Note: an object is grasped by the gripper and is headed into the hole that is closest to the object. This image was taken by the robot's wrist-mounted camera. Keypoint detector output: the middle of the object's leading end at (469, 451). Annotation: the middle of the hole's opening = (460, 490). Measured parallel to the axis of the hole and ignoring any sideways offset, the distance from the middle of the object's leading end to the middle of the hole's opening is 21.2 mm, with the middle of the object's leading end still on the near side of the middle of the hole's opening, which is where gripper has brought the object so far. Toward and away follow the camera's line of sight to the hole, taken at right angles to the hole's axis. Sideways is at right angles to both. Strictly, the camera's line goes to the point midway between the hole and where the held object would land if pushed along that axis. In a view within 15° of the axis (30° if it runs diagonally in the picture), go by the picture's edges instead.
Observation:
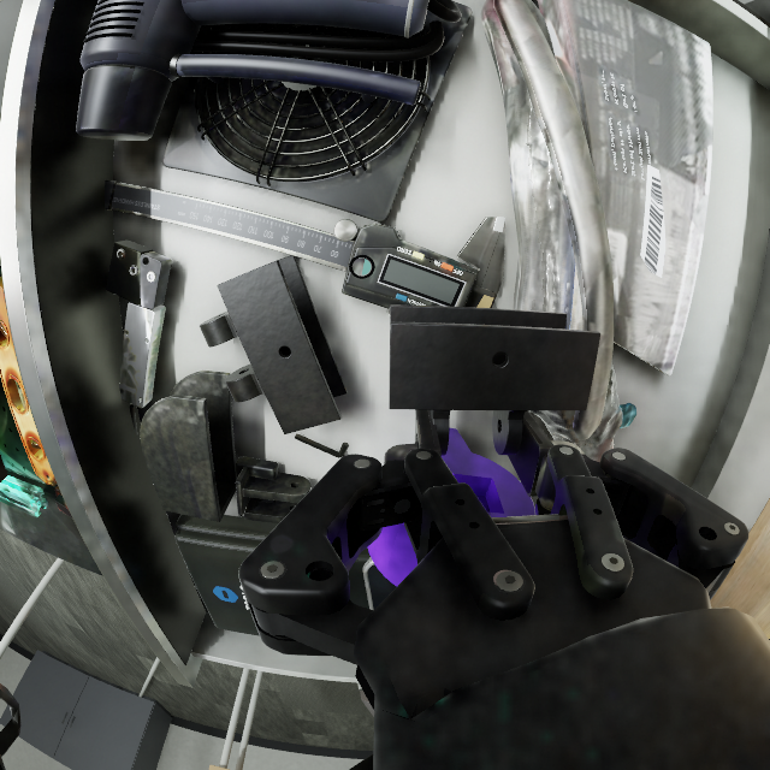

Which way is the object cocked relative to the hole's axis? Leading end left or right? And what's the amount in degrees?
Right, 9.7°

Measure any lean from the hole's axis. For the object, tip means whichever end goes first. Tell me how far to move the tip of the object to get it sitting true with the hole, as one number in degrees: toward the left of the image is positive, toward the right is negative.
9.7°

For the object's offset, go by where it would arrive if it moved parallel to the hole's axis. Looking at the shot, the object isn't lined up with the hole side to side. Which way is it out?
Left

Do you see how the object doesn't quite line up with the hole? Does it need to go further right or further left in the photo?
It needs to go further right.
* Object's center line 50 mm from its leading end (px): (482, 336)
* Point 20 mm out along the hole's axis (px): (473, 454)
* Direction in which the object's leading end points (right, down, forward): [-0.02, 0.93, 0.38]
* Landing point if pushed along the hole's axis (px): (456, 489)
